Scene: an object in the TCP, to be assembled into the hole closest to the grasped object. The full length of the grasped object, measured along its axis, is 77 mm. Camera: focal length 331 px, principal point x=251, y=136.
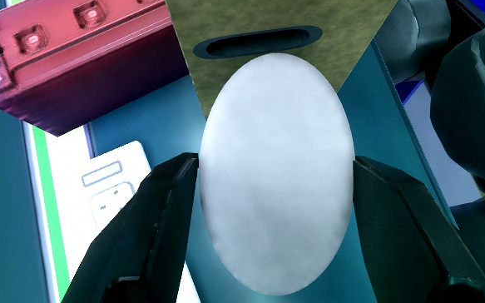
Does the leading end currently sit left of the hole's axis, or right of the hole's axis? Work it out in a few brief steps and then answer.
Leading end at x=279, y=53, hole at x=258, y=43
Gap along the axis ≈ 6.8 mm
Pushed straight in, it lands at x=275, y=36
Its miss has a component of 18.6 px right
Scale that way ≈ 2.88 px/mm
Offset = 18.6 / 2.88 = 6.5 mm
Answer: Right
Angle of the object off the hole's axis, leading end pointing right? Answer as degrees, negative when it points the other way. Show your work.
Leading end at x=279, y=53
50 mm back along its center line: x=276, y=203
If it were straight, that would be at x=309, y=200
The difference has a component of 33.4 px left
At about 3.28 px/mm, that's 33.4 / 3.28 = 10.2 mm
Its back end leans asin(10.2 / 50) = 12° that way, so its leading end points right
Answer: 12
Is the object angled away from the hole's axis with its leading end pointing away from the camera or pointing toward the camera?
Toward
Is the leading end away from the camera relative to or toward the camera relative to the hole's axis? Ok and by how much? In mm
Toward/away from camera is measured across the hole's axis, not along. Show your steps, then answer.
Leading end at x=279, y=53, hole at x=258, y=43
Gap along the axis ≈ 6.8 mm
Pushed straight in, it lands at x=275, y=36
Its miss has a component of 3.0 px toward the camera
Scale that way ≈ 1.55 px/mm
Offset = 3.0 / 1.55 = 1.9 mm
Answer: Toward, 1.9 mm
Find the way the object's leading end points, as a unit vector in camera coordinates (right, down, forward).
[0.03, -0.98, 0.18]
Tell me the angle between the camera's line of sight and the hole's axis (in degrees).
59°
